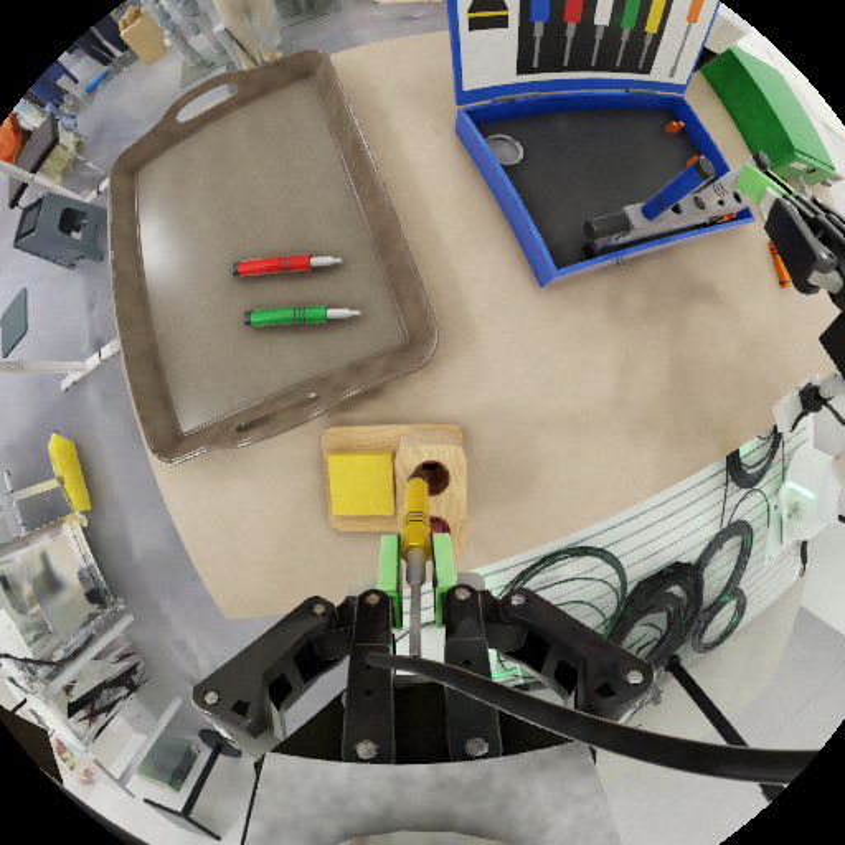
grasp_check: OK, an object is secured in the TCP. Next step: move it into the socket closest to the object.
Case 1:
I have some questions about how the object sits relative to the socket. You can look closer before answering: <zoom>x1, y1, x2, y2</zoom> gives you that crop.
<zoom>330, 400, 500, 570</zoom>
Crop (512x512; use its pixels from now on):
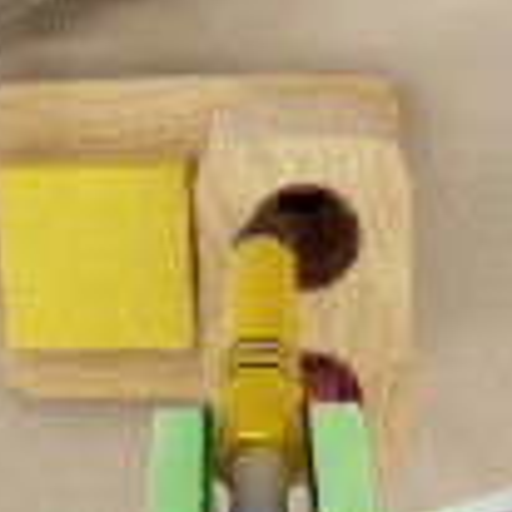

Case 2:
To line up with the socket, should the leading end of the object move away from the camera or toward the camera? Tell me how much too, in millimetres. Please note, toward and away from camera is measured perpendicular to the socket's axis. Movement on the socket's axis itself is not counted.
0 mm

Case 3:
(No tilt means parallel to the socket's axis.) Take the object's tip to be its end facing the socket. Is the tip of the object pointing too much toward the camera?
Yes

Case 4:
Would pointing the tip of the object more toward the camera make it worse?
Yes

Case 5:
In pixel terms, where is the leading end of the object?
[261, 249]

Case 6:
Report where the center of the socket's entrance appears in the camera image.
[304, 238]

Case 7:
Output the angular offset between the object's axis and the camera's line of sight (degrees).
25°

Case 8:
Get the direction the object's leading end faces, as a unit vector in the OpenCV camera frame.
[-0.01, -0.27, 0.96]

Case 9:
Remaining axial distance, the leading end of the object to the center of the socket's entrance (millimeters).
Hard to tell at this size: about 0 to 23 mm. A closer look would help.

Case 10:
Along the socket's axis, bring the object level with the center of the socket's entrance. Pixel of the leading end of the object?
[262, 237]
